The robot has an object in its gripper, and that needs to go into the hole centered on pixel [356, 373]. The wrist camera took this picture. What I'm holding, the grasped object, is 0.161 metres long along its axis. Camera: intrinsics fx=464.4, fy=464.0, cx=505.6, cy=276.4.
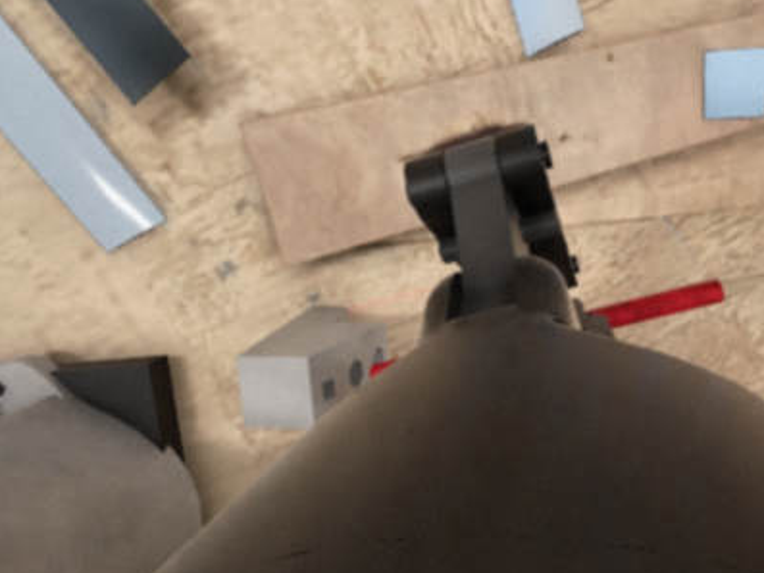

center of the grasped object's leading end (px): (373, 376)
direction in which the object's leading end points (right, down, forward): [-0.96, 0.25, 0.09]
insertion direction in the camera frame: [-0.98, 0.03, 0.20]
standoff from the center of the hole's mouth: 12.0 mm
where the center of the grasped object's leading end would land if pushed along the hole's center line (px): (346, 376)
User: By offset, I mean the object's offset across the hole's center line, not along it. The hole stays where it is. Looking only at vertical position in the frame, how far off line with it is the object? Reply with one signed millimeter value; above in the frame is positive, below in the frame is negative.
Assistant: -1.2 mm
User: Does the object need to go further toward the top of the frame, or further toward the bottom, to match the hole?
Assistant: Further toward the top
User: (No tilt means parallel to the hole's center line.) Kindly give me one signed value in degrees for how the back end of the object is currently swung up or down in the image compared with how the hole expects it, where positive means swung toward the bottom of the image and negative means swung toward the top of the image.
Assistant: -14°
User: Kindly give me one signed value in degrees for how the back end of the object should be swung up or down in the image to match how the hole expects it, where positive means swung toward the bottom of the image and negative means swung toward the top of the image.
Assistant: +14°
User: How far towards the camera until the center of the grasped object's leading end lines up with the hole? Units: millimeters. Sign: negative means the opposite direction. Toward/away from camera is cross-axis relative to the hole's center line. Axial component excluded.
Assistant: -7.6
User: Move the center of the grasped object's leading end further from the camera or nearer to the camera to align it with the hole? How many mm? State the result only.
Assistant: 7.6 mm further
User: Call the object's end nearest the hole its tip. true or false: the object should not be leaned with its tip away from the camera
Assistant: false
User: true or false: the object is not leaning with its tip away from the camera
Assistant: true
